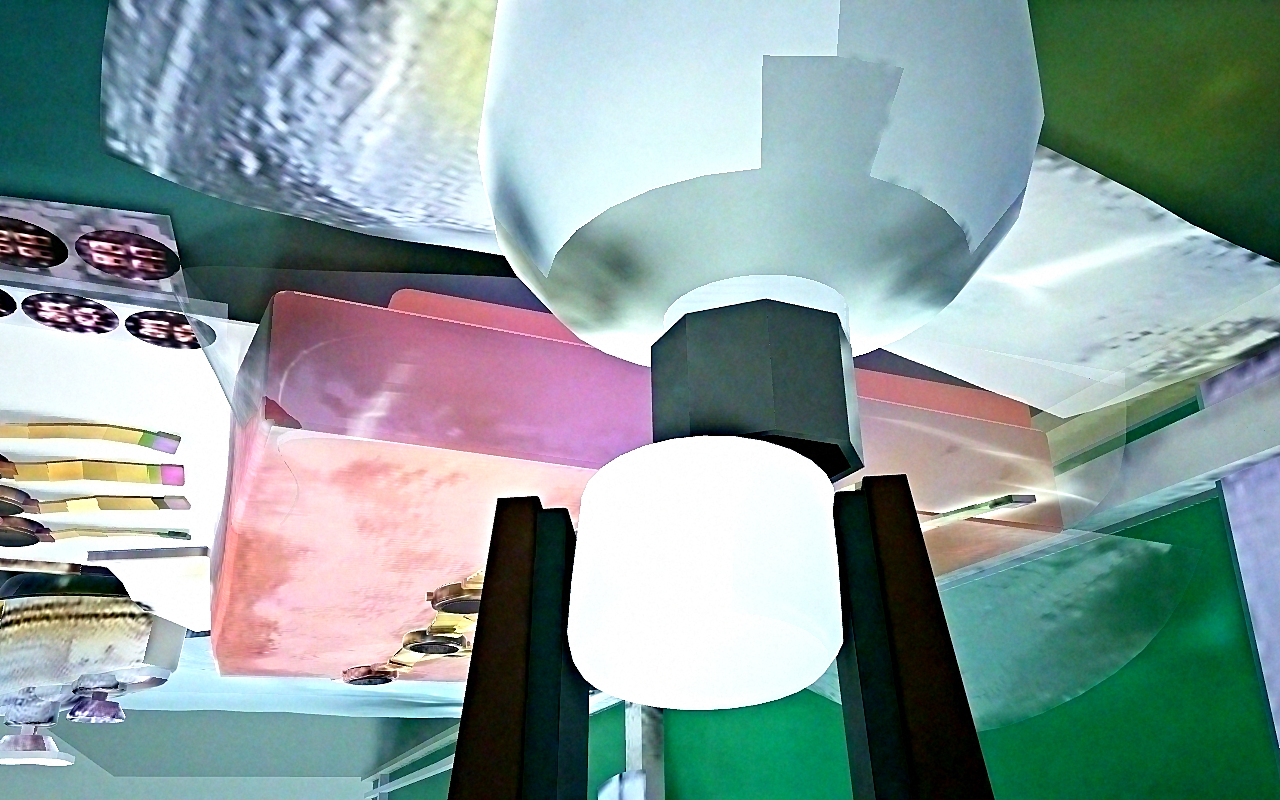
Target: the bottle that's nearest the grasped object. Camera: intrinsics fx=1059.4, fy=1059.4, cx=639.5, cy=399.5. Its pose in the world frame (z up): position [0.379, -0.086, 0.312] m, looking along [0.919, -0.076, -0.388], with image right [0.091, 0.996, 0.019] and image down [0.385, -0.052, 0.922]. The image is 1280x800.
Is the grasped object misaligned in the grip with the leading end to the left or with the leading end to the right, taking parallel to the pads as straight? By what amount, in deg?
1° right

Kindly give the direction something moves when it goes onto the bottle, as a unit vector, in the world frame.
[0.00, 0.00, -1.00]

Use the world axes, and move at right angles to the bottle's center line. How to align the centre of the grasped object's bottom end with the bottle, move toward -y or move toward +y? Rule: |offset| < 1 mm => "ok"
+y

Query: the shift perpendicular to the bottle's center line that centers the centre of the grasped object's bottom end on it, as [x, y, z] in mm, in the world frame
[-0.5, 6.1, 0.0]

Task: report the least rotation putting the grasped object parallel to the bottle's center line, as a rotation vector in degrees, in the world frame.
[0, 14, 0]

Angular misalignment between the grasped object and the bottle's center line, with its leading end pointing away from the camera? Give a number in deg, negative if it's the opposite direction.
14

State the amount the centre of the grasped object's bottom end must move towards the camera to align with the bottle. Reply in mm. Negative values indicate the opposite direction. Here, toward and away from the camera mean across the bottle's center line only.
0.5

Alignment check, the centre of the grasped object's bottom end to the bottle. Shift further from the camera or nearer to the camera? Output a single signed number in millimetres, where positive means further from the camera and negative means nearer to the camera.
-0.5

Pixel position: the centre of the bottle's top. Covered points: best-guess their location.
[760, 467]

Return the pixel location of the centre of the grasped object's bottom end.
[707, 506]

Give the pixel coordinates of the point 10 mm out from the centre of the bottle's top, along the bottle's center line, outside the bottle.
[766, 555]

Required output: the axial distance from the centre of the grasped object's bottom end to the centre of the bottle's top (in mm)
4.1

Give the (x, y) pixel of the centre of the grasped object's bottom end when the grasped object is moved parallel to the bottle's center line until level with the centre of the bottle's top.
[705, 471]
